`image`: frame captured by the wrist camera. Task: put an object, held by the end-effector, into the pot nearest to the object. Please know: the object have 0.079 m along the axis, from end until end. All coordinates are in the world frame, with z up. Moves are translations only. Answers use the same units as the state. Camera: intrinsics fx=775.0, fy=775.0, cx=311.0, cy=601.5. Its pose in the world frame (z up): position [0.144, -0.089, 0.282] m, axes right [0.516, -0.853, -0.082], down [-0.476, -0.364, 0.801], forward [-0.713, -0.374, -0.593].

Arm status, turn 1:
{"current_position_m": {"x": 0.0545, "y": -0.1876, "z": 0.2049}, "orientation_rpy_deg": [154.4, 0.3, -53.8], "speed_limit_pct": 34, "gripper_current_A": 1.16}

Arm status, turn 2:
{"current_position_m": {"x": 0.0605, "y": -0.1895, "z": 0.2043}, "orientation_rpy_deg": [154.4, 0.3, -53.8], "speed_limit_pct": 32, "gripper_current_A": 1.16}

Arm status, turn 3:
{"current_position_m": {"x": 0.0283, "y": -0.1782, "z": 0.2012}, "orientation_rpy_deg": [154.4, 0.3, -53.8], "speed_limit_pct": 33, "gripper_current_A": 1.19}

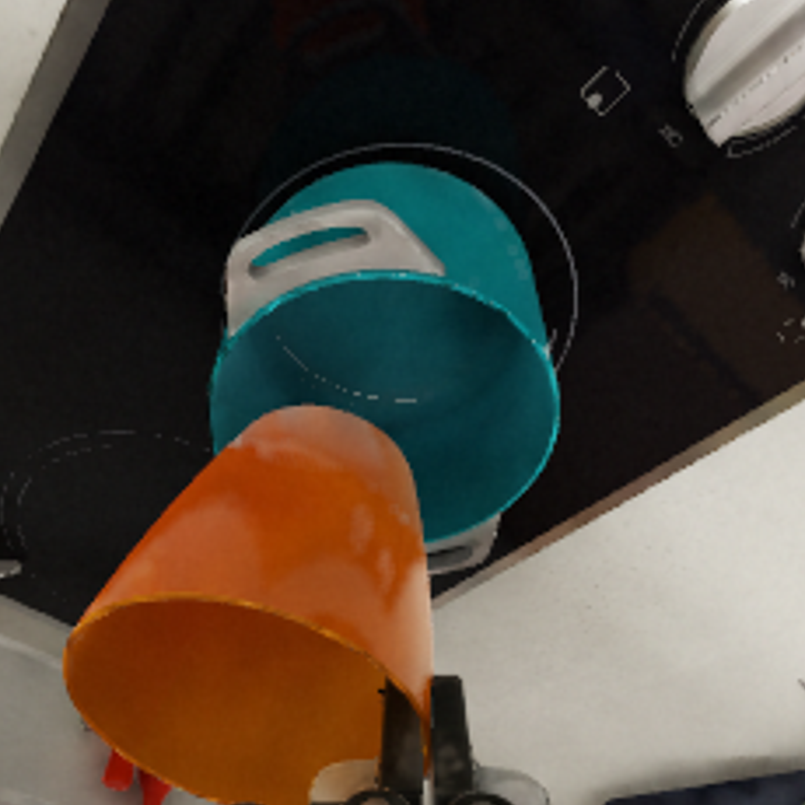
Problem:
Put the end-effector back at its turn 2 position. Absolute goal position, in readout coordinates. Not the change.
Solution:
{"x": 0.0605, "y": -0.1895, "z": 0.2043}
